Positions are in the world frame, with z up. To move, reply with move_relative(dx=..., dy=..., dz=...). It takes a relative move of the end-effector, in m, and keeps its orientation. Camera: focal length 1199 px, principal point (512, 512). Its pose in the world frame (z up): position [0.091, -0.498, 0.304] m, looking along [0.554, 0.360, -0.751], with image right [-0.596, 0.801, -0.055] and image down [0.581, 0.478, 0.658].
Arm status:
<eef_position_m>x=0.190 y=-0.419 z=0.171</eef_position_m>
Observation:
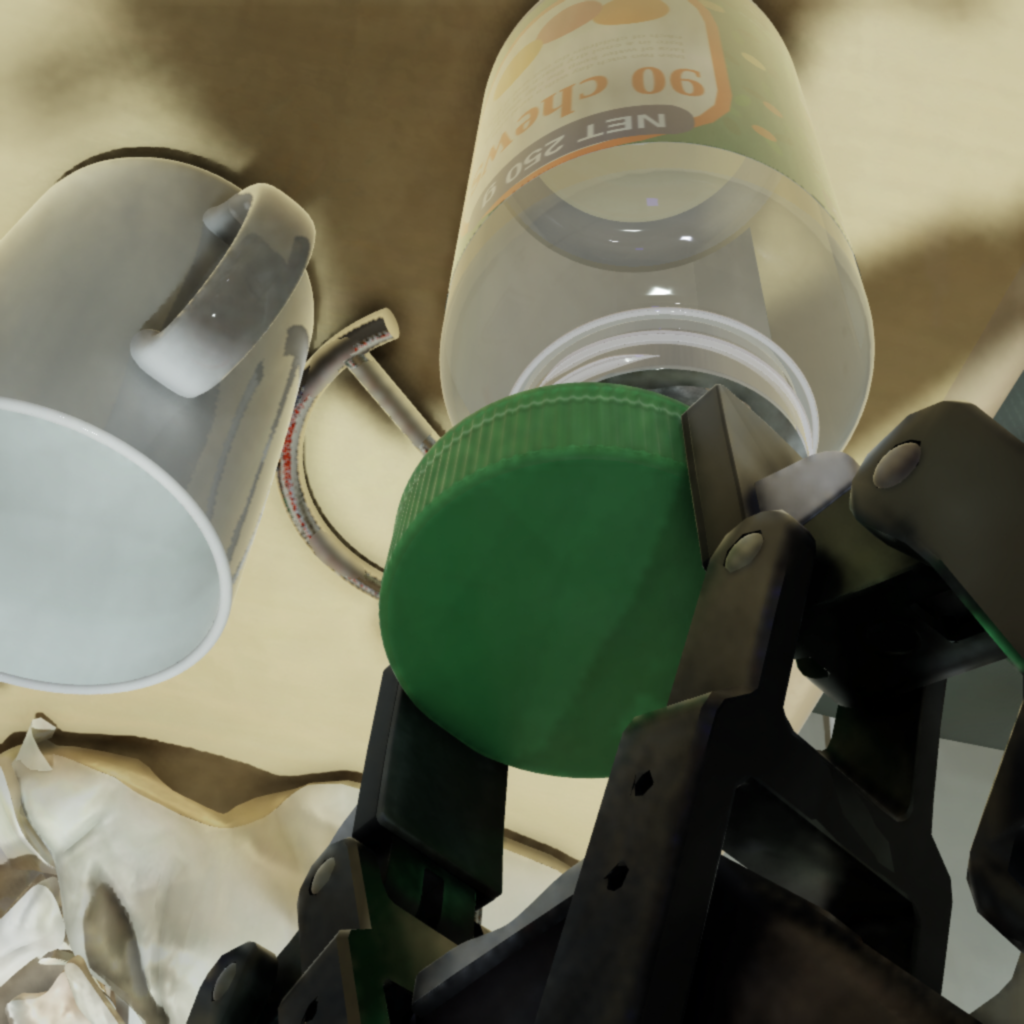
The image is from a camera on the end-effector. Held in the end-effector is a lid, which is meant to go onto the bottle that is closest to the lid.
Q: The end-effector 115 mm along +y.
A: move_relative(dx=0.000, dy=0.115, dz=0.000)
